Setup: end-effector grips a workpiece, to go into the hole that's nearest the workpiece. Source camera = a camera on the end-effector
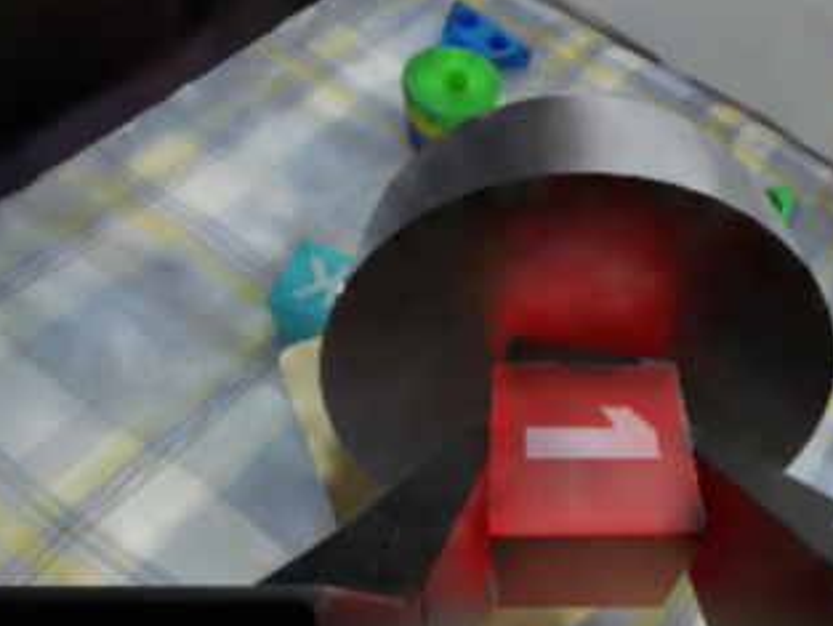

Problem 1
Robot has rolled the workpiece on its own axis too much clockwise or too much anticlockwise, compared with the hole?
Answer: anticlockwise
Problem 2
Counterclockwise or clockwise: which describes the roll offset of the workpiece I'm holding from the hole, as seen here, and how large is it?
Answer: Counterclockwise, 11°.
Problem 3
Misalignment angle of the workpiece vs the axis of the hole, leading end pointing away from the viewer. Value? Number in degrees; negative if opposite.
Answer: -11
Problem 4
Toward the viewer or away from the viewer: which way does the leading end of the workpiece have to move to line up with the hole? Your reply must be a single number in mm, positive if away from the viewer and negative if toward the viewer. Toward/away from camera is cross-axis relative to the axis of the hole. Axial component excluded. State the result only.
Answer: 2.7
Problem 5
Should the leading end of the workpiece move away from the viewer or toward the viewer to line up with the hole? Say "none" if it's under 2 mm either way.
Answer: Away
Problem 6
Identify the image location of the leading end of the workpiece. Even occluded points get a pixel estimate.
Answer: (577, 415)
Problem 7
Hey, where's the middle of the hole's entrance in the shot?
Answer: (573, 411)
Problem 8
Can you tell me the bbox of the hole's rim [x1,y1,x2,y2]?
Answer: [480, 334, 680, 475]
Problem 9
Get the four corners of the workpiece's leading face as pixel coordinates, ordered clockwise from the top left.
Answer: (493, 361), (676, 362), (646, 458), (497, 457)
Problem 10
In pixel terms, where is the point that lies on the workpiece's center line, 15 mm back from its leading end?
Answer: (582, 491)
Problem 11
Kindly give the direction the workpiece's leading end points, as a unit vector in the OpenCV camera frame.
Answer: [-0.01, -0.78, 0.63]
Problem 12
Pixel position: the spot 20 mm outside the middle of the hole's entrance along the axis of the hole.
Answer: (578, 499)
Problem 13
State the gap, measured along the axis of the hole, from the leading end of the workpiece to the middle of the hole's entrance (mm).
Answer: 3.5
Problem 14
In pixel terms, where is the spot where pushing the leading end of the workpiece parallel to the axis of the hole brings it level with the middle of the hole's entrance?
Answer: (577, 401)
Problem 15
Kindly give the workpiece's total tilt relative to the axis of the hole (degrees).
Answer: 11
